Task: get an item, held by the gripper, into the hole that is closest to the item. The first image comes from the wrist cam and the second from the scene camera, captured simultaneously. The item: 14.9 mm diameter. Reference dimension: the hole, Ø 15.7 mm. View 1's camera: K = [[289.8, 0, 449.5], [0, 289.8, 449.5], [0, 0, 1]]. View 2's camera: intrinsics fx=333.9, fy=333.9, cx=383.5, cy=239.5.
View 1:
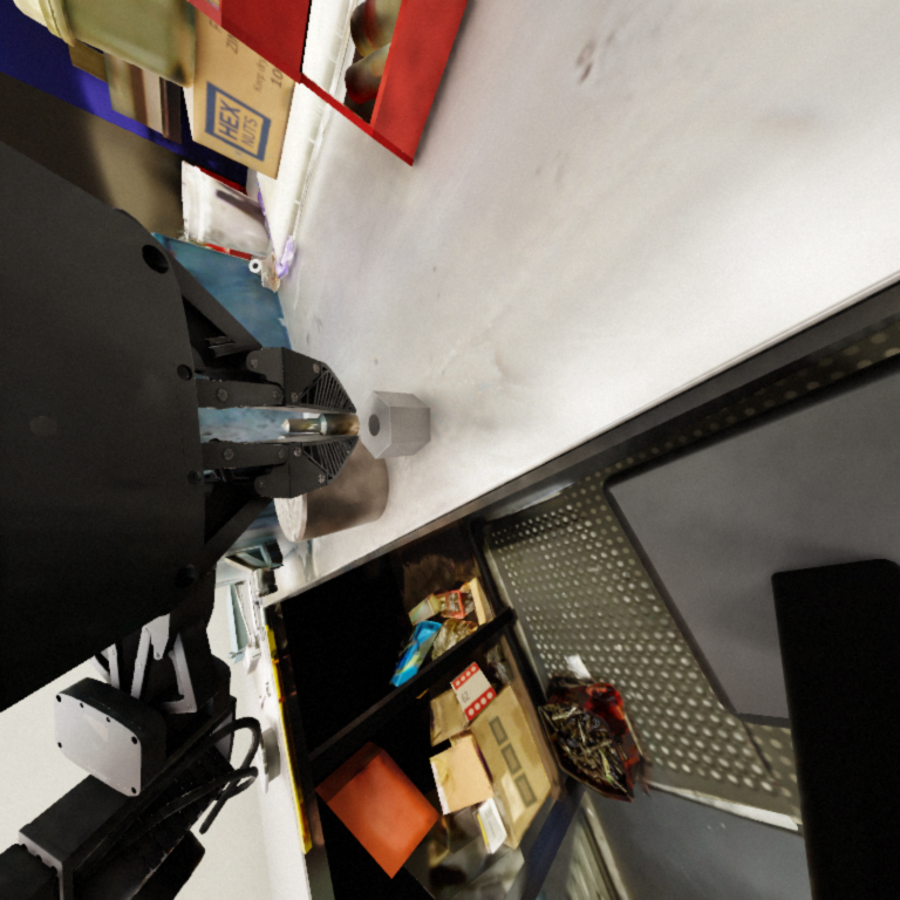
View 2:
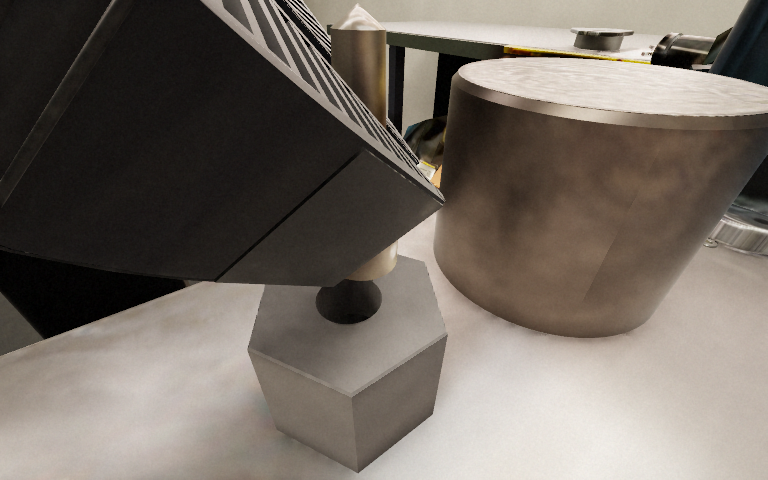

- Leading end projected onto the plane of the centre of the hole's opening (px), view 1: [371, 424]
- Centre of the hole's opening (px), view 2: [349, 298]
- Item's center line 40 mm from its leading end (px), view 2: [358, 42]
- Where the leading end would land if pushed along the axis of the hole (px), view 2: [363, 299]

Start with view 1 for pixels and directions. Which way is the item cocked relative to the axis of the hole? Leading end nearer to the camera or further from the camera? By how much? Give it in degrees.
Nearer, 1°
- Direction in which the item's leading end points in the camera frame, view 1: [0.73, -0.08, 0.68]
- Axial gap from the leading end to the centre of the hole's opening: 13 mm
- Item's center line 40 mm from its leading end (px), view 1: [290, 425]
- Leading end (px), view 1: [354, 424]

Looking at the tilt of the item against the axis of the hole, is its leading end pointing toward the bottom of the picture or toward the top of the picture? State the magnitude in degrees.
Up, 1°
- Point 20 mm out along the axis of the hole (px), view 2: [343, 228]

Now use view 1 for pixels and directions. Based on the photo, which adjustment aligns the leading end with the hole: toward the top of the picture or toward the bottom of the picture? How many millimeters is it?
Down, 1 mm

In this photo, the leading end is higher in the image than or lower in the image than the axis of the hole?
Higher
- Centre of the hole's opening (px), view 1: [373, 425]

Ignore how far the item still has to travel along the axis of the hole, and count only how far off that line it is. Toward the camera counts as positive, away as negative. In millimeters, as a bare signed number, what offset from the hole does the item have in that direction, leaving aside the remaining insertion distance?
-3

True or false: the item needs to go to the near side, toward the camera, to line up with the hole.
True
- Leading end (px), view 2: [362, 257]
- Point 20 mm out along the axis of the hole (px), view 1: [346, 425]

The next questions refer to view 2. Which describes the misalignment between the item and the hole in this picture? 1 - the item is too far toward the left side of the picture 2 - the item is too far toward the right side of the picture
2

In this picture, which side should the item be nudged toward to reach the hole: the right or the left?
It should be nudged toward the left.

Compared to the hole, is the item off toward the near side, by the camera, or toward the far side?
Toward the near side, 1 mm.

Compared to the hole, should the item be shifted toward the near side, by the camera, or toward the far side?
Toward the far side, 1 mm.
